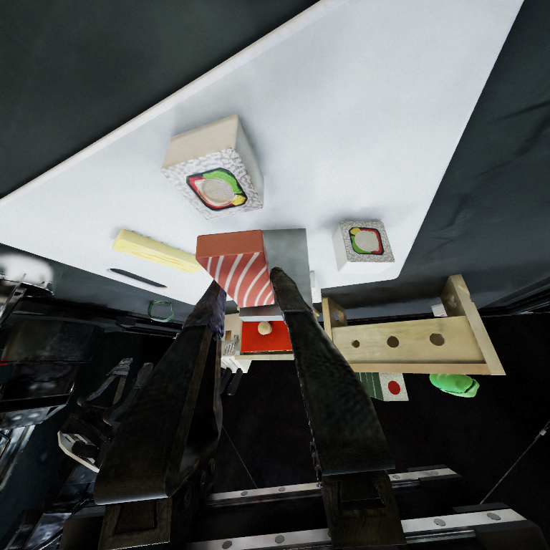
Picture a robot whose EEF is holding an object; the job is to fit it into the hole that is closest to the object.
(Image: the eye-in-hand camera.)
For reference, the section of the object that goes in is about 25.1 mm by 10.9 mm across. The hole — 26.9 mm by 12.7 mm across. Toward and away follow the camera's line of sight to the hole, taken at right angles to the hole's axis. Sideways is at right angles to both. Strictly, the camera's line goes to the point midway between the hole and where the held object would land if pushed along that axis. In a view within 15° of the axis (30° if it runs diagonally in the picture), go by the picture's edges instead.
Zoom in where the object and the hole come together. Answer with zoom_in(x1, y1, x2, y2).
zoom_in(190, 210, 320, 340)
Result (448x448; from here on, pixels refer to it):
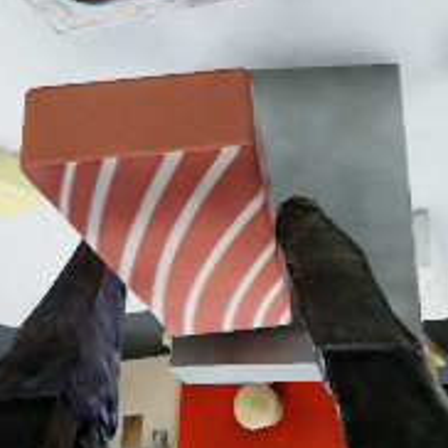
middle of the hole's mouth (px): (275, 304)
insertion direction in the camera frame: [0.06, 0.39, 0.92]
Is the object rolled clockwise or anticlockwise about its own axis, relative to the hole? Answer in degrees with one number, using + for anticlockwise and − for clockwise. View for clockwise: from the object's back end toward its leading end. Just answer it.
5
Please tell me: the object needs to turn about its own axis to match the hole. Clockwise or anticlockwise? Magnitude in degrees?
clockwise, 5°
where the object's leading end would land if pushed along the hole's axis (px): (232, 309)
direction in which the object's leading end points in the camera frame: [0.05, 0.39, 0.92]
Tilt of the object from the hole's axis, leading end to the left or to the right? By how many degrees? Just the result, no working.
0°
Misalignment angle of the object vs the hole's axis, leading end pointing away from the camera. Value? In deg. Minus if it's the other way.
1
